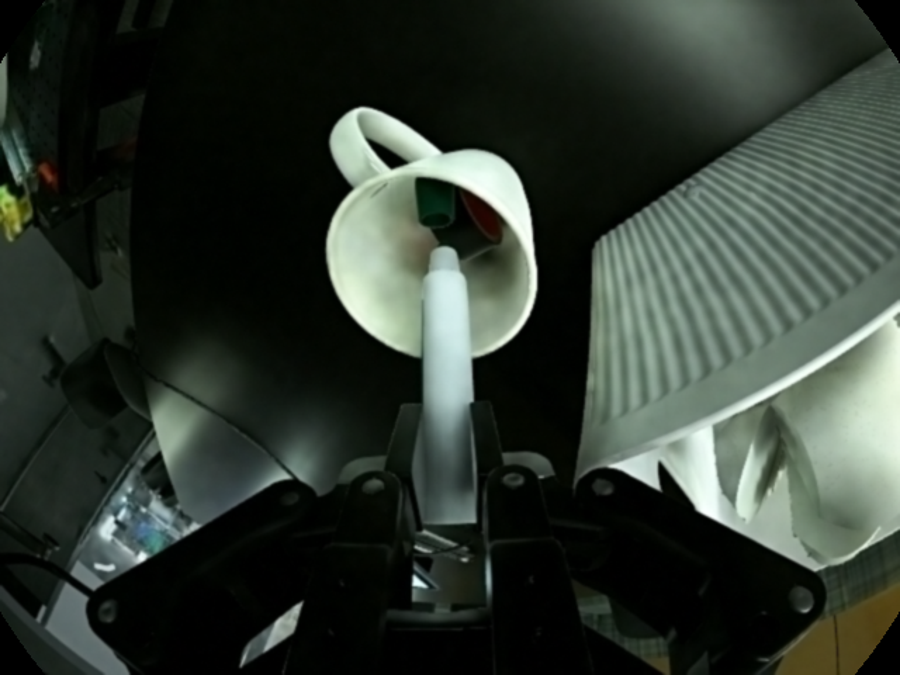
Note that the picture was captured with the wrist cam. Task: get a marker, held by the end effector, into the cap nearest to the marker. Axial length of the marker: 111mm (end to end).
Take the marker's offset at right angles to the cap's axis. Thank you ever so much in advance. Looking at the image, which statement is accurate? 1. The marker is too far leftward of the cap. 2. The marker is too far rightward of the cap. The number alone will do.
2
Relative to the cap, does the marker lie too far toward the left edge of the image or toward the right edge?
It lies too far toward the right edge.
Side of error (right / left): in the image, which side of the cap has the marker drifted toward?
Right
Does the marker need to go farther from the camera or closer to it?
Farther from the camera, by 3.5 mm.
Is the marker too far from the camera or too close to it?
Too close to the camera, by 3.5 mm.
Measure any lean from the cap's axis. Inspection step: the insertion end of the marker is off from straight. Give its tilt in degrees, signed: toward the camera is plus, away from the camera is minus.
-17°
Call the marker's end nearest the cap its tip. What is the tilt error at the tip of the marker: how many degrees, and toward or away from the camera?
17° away from the camera
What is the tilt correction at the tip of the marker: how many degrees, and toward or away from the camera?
17° toward the camera
